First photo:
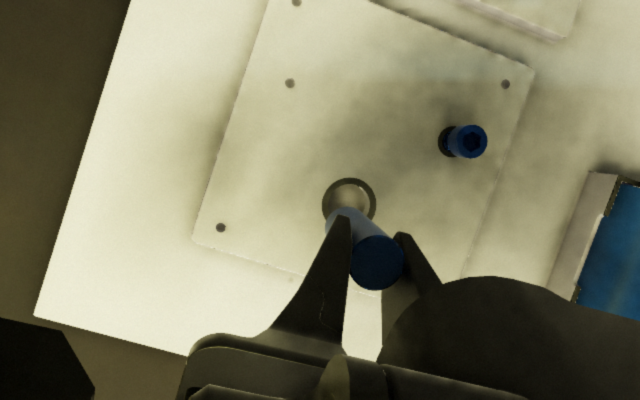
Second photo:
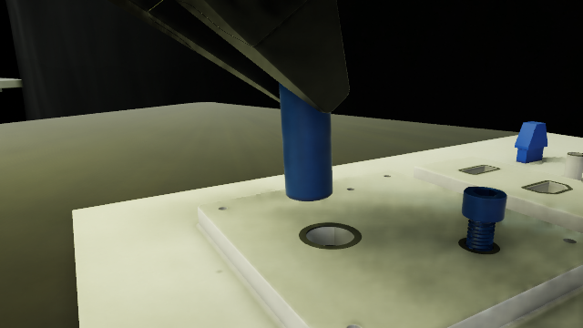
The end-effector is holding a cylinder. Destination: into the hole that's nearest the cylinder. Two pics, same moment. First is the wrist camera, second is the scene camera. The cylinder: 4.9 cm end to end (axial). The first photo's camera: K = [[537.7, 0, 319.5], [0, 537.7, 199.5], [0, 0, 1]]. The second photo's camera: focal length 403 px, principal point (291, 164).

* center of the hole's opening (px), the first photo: (349, 205)
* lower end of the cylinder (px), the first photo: (346, 227)
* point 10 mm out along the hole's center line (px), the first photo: (354, 208)
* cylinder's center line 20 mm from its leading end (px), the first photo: (356, 240)
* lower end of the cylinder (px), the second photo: (309, 193)
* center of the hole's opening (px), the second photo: (330, 234)
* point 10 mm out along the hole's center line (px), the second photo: (330, 208)
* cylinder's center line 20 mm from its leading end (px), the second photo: (306, 136)
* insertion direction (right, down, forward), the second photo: [0.02, 0.97, 0.26]
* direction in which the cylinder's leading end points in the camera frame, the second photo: [0.05, 0.96, 0.27]
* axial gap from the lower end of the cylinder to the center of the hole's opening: 16 mm
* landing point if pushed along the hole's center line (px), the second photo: (309, 237)
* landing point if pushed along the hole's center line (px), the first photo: (338, 220)
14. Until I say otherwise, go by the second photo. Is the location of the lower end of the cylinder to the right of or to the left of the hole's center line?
left
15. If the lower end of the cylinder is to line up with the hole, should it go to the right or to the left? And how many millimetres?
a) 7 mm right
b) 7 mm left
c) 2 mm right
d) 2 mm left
a
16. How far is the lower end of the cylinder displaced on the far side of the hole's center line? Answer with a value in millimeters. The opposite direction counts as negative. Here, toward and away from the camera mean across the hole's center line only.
-2
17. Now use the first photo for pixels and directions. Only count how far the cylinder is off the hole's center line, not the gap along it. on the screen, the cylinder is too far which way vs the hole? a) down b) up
a
